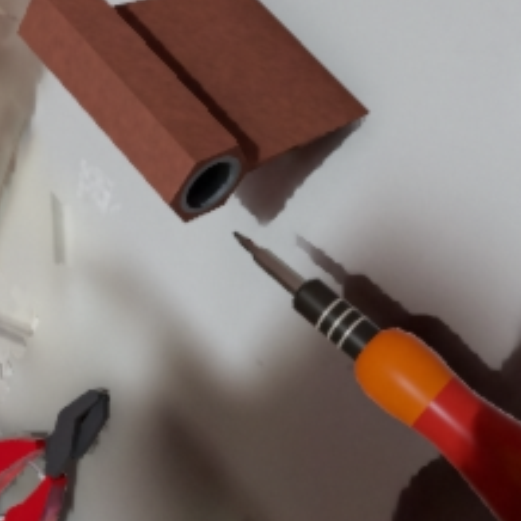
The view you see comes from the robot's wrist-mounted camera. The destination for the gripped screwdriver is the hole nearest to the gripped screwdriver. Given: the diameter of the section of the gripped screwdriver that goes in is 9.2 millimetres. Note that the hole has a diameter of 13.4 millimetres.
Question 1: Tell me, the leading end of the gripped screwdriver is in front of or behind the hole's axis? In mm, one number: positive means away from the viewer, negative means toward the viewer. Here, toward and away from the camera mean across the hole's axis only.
+10.1
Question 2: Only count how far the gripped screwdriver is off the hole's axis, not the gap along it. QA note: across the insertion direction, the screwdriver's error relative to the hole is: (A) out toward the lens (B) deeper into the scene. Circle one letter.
B
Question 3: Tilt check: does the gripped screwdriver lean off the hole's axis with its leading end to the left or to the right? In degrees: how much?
left, 7.5°
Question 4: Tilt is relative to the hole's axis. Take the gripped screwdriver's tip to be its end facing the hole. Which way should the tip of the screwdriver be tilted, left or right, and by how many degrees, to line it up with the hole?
Right, 7.5 degrees
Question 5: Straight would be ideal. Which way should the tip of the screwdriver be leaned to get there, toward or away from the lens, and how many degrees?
Toward the lens, 1.6°
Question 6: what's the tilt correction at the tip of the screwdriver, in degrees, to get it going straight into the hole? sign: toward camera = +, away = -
+1.6°
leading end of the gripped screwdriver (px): (233, 232)
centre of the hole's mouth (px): (211, 185)
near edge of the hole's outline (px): (200, 173)
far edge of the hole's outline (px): (220, 196)
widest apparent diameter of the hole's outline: 61 px
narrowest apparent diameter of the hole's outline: 30 px
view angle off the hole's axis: 62.3°
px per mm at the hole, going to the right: 4.6
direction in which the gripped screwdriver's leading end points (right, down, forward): [-0.74, -0.64, 0.21]
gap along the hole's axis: 7.2 mm
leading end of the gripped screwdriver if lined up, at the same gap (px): (231, 208)
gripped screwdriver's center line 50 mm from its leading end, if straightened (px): (376, 392)
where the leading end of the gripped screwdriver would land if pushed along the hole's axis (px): (214, 210)
